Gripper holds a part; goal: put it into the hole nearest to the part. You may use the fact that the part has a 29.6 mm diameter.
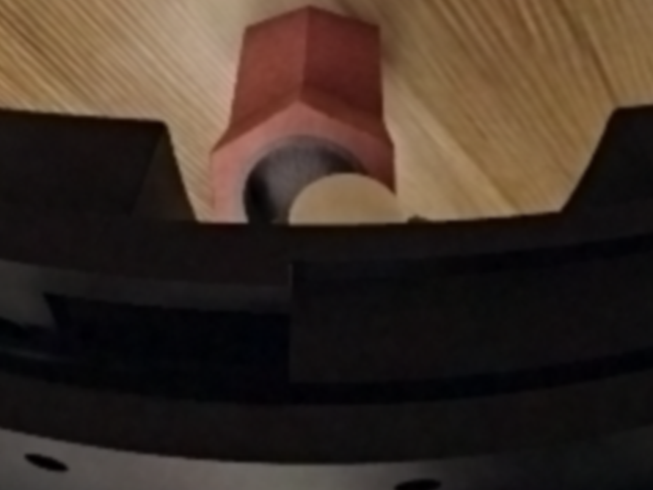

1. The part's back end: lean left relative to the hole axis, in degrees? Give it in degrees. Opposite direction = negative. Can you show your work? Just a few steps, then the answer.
Leading end at (346, 224)
10 mm back along its center line: (348, 243)
If it were straight, that would be at (348, 238)
The difference has a component of 0.2 px right
At about 4.25 px/mm, that's 0.2 / 4.25 = 0.0 mm
Its back end leans asin(0.0 / 10) = 0° that way
Answer: 0
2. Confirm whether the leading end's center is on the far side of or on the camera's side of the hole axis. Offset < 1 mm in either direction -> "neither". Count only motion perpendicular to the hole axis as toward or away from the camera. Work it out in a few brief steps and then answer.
Leading end at (346, 224), hole at (304, 202)
Gap along the axis ≈ 12.5 mm
Pushed straight in, it lands at (345, 209)
Its miss has a component of 6.8 px away from the camera
Scale that way ≈ 3.44 px/mm
Offset = 6.8 / 3.44 = 2.0 mm
Answer: far side
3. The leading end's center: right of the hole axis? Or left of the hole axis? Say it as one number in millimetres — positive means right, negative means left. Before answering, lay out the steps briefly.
Leading end at (346, 224), hole at (304, 202)
Gap along the axis ≈ 12.5 mm
Pushed straight in, it lands at (345, 209)
Its miss has a component of 41.3 px right
Scale that way ≈ 3.76 px/mm
Offset = 41.3 / 3.76 = 11.0 mm
Answer: 11.0
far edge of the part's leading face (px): (345, 273)
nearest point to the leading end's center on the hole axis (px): (302, 217)
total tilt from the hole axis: 8°
